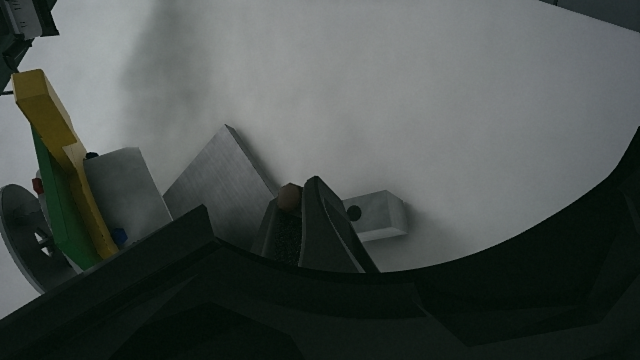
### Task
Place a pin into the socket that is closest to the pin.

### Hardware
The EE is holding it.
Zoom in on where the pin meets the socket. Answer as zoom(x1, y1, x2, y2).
zoom(300, 180, 400, 280)
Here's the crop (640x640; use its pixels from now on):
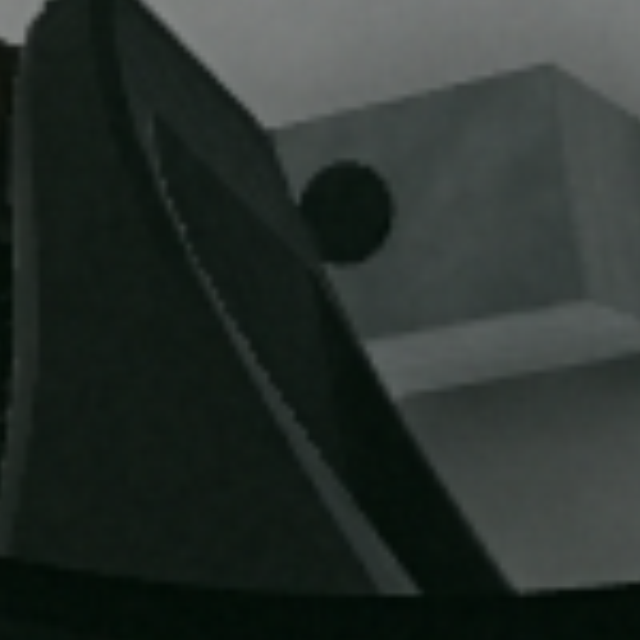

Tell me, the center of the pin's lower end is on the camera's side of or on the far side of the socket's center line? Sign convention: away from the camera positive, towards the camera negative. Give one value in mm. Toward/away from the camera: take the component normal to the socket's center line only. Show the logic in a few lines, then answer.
Leading end at [315, 258], socket at [344, 213]
Gap along the axis ≈ 7.8 mm
Pushed straight in, it lands at [352, 270]
Its miss has a component of 25.3 px towards the camera
Scale that way ≈ 10.32 px/mm
Offset = 25.3 / 10.32 = 2.5 mm
Final answer: -2.5
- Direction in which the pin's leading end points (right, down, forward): [0.48, 0.25, 0.84]
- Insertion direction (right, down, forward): [0.48, 0.23, 0.84]
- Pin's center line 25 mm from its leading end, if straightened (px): [178, 213]
